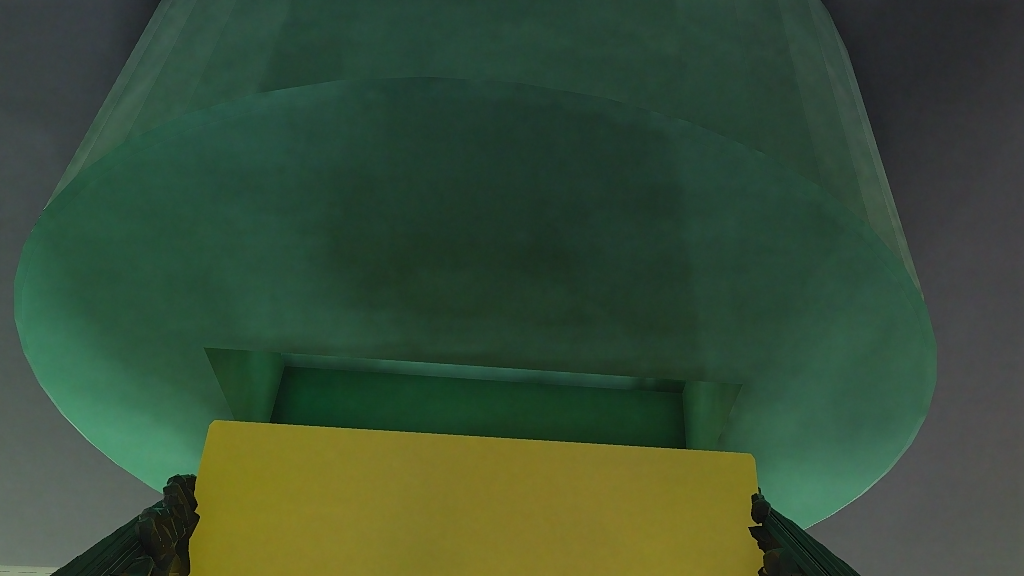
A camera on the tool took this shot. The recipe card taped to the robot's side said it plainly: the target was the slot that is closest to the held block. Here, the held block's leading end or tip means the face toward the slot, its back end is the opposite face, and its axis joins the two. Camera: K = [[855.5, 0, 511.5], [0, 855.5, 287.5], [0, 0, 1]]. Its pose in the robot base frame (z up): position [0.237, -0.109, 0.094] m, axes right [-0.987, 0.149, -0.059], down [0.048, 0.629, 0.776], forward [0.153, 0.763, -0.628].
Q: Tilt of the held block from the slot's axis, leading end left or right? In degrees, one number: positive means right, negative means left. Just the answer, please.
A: -1
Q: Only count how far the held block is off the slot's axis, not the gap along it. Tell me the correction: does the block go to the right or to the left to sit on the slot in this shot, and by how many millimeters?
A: To the left, 1.6 millimeters
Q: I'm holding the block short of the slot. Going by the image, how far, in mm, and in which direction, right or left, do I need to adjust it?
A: 1.6 mm, left
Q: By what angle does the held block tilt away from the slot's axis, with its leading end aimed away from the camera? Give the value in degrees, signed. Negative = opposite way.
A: -8
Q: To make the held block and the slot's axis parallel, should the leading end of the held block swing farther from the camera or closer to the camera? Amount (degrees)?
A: 8° farther
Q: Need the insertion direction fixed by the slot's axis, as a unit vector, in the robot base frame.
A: [0.00, 0.00, -1.00]
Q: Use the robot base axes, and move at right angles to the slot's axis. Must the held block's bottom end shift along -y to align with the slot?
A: yes
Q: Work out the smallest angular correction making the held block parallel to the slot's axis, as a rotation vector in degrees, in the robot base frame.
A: [8, 0, 0]
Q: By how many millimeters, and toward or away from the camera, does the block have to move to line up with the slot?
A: 0.8 mm toward the camera.
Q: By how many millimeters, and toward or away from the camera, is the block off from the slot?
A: 0.8 mm away from the camera.
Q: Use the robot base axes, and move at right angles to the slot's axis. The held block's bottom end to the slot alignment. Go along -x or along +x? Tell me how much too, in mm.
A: 1.4 mm +x
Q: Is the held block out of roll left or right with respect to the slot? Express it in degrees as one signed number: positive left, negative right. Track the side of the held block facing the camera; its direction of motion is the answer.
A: -1
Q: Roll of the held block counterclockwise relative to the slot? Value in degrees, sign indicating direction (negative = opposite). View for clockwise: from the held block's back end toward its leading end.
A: -1
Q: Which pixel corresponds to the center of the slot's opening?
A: [472, 432]
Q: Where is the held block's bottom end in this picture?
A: [481, 475]
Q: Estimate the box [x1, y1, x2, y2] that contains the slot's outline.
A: [203, 347, 742, 500]
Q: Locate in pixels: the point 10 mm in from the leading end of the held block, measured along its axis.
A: [476, 560]
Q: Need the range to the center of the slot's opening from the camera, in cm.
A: 10.7 cm
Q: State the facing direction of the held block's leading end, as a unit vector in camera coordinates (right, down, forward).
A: [0.05, -0.86, 0.52]
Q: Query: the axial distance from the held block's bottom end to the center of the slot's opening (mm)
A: 5.4
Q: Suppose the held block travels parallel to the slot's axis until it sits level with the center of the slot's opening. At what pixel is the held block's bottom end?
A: [485, 436]
